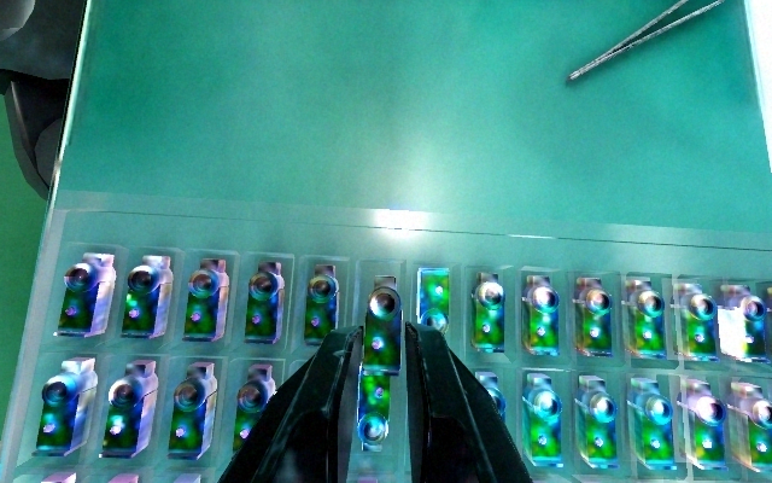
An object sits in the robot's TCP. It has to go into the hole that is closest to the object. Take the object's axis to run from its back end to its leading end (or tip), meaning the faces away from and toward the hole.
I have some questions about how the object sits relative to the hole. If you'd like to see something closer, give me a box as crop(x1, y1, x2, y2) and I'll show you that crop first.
crop(270, 220, 490, 440)
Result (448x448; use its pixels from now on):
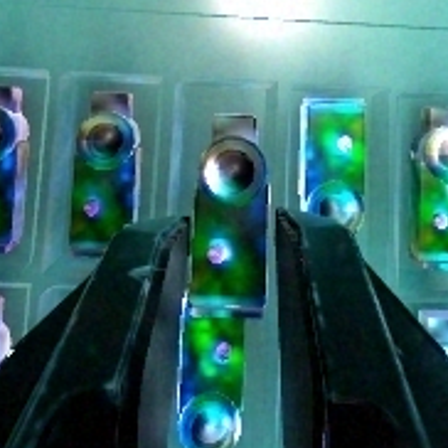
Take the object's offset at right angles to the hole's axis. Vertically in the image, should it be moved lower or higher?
Higher
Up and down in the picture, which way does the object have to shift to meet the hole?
Up
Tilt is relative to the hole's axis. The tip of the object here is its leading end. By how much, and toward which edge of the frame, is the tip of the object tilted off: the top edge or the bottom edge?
6° toward the bottom edge
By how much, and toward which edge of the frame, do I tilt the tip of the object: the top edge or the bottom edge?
6° toward the top edge
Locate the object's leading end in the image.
(231, 207)
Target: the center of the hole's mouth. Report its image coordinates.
(221, 177)
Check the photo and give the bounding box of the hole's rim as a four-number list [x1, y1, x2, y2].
[162, 75, 278, 284]
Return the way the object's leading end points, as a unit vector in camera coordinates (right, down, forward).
[0.00, 0.23, 0.97]
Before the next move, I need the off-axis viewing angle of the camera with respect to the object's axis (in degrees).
4 deg
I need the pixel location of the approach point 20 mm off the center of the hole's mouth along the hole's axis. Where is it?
(224, 193)
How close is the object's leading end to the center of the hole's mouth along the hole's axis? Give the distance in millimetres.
Can't tell exactly from nearly end-on: roughly 5 to 18 mm. A look from the side would help.
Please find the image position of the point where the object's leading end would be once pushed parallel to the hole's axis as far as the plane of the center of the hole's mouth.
(229, 197)
